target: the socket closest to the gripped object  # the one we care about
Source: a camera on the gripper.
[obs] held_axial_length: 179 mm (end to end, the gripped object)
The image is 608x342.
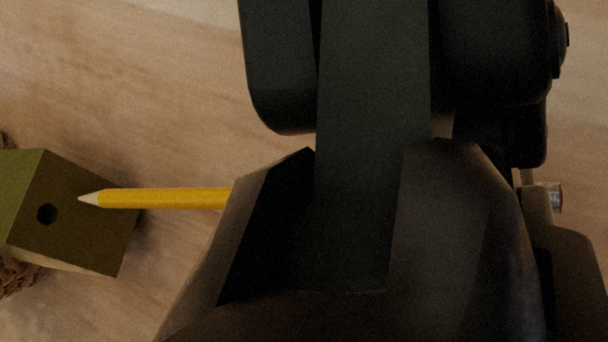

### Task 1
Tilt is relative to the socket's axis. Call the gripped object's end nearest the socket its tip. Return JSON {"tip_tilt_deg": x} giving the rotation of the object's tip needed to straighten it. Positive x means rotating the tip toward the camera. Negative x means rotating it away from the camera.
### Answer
{"tip_tilt_deg": -3.4}
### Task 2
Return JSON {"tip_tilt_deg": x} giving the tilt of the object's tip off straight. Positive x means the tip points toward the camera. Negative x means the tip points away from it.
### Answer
{"tip_tilt_deg": 3.4}
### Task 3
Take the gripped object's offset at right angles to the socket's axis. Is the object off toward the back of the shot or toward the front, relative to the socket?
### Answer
Toward the back
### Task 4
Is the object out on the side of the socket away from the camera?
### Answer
Yes
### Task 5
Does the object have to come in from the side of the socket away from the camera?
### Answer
Yes
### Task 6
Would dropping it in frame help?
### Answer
Yes
